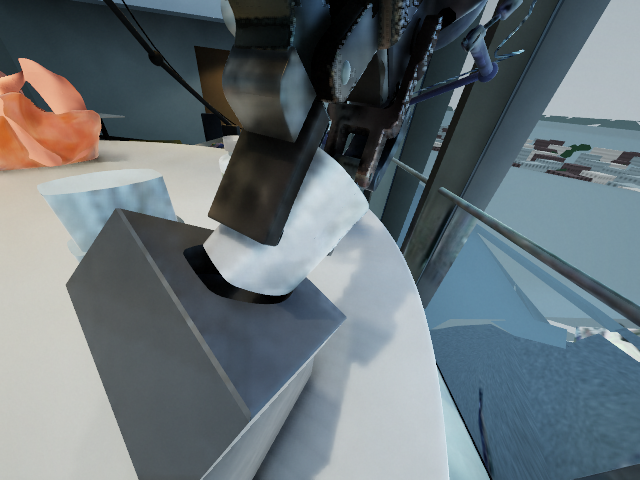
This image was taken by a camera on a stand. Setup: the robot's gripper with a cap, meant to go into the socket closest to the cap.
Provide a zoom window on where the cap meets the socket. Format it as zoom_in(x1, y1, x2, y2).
zoom_in(110, 100, 400, 390)
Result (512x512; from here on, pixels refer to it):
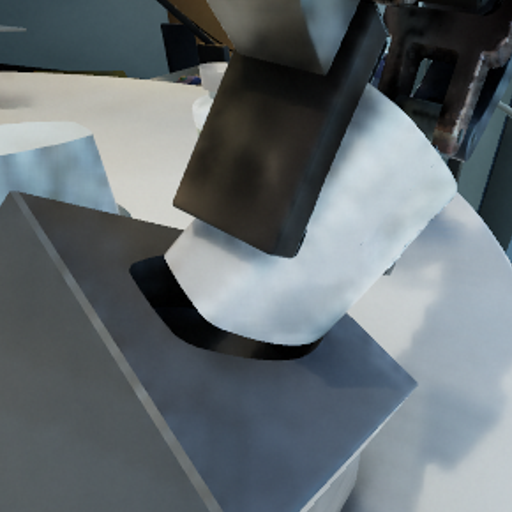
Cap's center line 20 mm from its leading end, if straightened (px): [318, 222]
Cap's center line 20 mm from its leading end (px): [323, 227]
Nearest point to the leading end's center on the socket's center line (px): [257, 292]
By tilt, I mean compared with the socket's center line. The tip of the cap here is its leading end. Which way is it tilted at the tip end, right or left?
left
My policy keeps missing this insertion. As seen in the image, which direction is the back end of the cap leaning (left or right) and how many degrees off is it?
Right, 4 degrees
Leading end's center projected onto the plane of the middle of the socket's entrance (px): [256, 303]
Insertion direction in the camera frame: [-0.62, 0.78, 0.10]
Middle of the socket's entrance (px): [249, 302]
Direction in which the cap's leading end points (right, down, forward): [-0.68, 0.73, 0.13]
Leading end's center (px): [264, 293]
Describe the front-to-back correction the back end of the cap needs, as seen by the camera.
Leaning away from the camera
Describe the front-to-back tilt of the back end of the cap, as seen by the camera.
Leaning toward the camera
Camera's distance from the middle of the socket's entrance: 8.2 cm
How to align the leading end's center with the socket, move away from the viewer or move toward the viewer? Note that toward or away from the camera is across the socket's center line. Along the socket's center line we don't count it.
Toward
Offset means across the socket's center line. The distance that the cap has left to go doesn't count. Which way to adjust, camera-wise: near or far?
Near.
